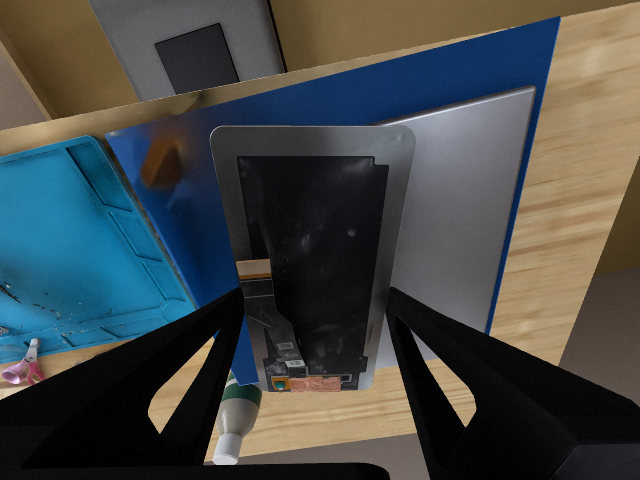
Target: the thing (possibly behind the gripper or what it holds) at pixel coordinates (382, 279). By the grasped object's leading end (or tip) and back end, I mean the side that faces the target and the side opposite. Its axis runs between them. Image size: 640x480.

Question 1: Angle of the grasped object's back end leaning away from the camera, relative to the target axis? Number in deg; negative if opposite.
+1
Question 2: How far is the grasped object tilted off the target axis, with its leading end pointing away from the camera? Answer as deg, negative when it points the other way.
-1
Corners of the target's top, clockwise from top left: (217, 148), (539, 85), (480, 357), (298, 383)
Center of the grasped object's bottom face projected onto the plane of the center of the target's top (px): (315, 268)
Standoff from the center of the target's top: 28 mm
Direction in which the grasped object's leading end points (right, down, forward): [-0.02, -0.45, 0.89]
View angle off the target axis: 39 deg
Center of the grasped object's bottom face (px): (315, 298)
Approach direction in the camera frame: [-0.03, -0.42, 0.91]
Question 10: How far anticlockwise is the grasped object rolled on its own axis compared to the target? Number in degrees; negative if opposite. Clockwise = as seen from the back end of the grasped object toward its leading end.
-10
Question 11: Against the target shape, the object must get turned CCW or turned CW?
CCW
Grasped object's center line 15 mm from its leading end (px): (315, 321)
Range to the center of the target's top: 15.2 cm
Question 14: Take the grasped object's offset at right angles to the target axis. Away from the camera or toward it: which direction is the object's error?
Toward the camera.
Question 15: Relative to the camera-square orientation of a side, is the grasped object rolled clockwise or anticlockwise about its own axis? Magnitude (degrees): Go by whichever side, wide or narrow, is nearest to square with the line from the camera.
0 deg
